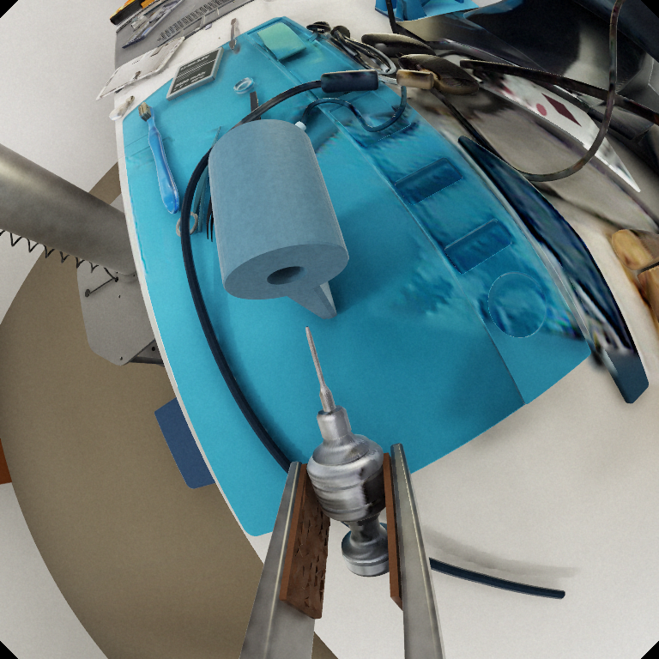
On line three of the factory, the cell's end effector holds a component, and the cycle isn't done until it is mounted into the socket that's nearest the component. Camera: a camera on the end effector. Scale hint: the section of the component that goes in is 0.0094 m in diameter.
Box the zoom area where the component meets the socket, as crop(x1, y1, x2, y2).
crop(170, 230, 410, 470)
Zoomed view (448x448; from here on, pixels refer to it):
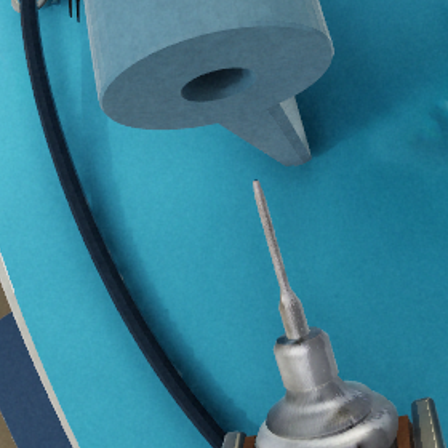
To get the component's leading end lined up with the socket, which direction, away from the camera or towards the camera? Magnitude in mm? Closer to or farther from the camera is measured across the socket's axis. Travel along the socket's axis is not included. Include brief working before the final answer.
Leading end at [255, 179], socket at [218, 85]
Gap along the axis ≈ 15.3 mm
Pushed straight in, it lands at [232, 90]
Its miss has a component of 8.2 px away from the camera
Scale that way ≈ 2.26 px/mm
Offset = 8.2 / 2.26 = 3.6 mm
So: 3.6 mm towards
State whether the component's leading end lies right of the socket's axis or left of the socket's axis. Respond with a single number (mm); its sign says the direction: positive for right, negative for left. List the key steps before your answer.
Leading end at [255, 179], socket at [218, 85]
Gap along the axis ≈ 15.3 mm
Pushed straight in, it lands at [232, 90]
Its miss has a component of 12.3 px right
Scale that way ≈ 6.24 px/mm
Offset = 12.3 / 6.24 = 2.0 mm
So: 2.0
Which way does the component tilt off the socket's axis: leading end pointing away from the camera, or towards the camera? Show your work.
If it were straight, the component would be seen about 78° from end-on
It's seen about 92° from end-on
Its back end leans 92 - 78 = 14° away from the camera, so its leading end points towards the camera
So: Towards
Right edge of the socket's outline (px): [257, 76]
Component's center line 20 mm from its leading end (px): [288, 299]
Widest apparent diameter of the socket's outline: 78 px
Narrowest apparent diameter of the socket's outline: 29 px
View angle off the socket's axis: 68°
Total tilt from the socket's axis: 14°
